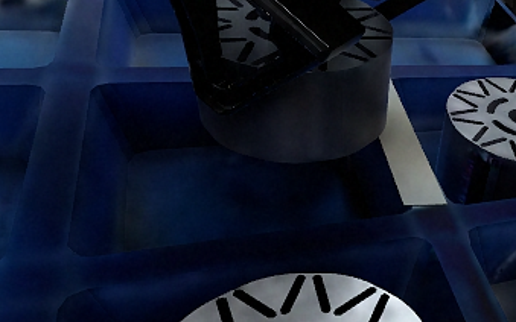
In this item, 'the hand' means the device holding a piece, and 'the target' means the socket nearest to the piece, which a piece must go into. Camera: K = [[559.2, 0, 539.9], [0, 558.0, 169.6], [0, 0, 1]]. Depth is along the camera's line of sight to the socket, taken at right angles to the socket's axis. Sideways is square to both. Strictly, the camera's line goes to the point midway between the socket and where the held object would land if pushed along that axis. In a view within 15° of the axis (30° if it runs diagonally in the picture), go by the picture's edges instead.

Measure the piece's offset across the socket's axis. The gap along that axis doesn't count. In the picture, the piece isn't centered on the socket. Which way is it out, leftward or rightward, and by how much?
Rightward, 19.7 mm
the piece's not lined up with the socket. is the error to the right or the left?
to the right
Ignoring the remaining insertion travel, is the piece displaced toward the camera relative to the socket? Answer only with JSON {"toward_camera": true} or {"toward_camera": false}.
{"toward_camera": false}
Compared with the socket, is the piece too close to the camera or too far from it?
Too far
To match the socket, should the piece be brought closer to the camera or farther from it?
Closer
